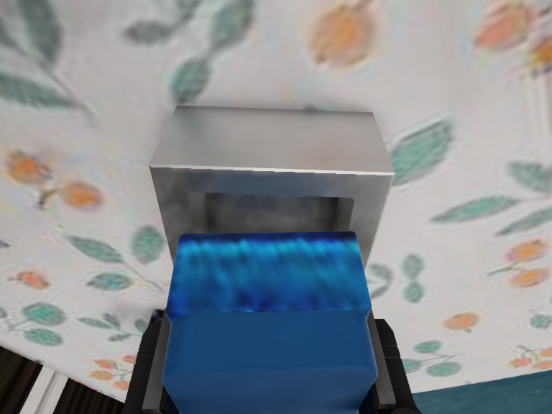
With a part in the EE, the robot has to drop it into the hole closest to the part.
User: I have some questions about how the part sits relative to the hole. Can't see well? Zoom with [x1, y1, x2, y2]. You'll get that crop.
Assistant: [130, 74, 470, 414]
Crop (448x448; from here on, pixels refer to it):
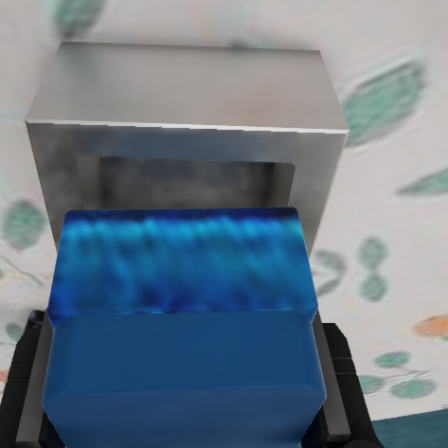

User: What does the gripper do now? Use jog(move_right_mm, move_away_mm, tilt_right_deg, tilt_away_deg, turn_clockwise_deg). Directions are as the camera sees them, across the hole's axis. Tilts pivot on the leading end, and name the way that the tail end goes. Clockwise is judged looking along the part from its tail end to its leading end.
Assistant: jog(0.1, -1.0, -3, -5, 1)

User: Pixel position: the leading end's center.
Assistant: (182, 269)

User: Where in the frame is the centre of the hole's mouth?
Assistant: (184, 232)

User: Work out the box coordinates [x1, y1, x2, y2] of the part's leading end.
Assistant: [64, 203, 298, 319]

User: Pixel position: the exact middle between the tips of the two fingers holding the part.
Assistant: (182, 324)

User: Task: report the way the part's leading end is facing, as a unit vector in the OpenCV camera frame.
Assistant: [-0.03, -0.72, 0.69]

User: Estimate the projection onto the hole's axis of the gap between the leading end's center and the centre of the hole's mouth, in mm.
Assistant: 14.7

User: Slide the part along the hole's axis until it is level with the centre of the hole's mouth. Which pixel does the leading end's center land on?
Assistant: (184, 234)

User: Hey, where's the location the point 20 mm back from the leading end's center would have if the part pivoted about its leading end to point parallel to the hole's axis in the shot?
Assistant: (180, 325)
